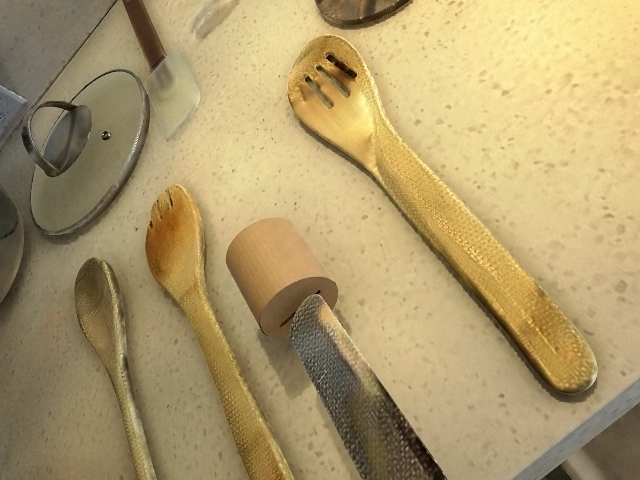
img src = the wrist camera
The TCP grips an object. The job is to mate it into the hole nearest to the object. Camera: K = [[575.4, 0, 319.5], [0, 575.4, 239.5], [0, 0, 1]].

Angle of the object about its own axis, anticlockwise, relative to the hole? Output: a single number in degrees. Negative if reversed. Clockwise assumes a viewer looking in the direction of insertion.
+13
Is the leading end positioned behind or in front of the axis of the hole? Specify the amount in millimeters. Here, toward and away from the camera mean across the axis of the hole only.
5.7 mm in front
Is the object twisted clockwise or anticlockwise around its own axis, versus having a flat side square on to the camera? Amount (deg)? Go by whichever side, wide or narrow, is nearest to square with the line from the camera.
29 degrees anticlockwise
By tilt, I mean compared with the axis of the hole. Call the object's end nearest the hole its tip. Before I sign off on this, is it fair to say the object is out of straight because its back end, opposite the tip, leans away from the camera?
No
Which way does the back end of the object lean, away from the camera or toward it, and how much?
Toward the camera, 19 degrees.
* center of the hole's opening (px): [300, 308]
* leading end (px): [299, 308]
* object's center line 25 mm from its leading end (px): [316, 335]
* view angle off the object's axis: 36 degrees
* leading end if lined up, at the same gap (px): [303, 313]
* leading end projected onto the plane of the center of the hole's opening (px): [296, 303]
